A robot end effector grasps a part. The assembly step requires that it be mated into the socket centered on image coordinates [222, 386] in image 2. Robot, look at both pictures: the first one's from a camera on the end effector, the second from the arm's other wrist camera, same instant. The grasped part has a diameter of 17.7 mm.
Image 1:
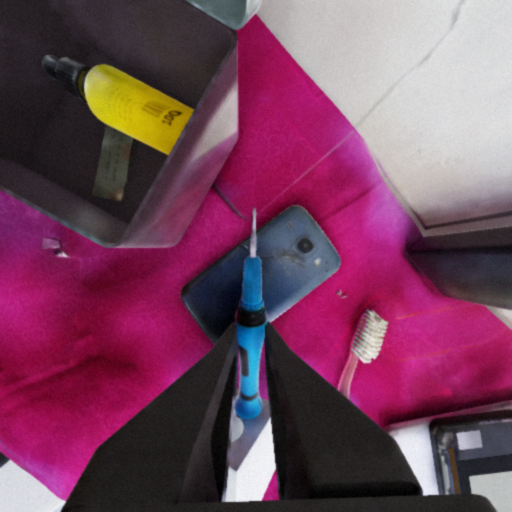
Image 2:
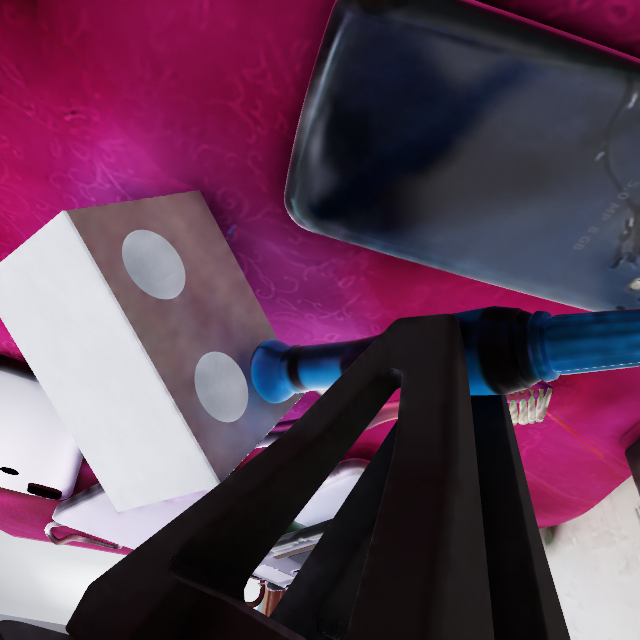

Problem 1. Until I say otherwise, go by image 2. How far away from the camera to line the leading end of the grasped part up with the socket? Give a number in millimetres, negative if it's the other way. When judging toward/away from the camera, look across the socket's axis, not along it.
-16
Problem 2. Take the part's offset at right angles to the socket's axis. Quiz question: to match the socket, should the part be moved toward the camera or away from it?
Toward it
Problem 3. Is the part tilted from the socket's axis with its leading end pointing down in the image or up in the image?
Up
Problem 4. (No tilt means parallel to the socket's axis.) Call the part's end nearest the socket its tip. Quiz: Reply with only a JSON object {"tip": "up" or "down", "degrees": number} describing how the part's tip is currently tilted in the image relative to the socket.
{"tip": "up", "degrees": 11}
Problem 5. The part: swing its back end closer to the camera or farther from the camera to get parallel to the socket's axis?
Farther
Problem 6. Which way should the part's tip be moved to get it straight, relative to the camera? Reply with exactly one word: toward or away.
toward
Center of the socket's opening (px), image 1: (227, 427)
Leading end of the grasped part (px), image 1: (248, 405)
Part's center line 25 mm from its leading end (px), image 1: (249, 373)
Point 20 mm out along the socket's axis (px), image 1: (228, 392)
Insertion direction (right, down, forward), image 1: [-0.02, 1.00, 0.01]
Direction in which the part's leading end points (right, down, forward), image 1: [-0.03, 0.96, 0.28]
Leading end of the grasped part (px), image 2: (272, 371)
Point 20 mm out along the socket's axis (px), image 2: (283, 362)
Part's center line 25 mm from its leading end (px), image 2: (343, 364)
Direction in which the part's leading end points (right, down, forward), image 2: [-0.75, 0.13, 0.65]
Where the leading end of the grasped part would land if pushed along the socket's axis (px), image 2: (260, 375)
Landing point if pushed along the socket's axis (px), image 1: (248, 412)
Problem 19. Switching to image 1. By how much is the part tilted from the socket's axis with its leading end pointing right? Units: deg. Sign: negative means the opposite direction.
0
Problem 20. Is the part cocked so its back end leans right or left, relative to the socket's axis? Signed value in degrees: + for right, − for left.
0
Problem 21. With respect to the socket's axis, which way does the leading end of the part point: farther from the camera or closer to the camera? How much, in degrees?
16° farther
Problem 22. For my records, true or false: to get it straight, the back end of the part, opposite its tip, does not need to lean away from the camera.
False
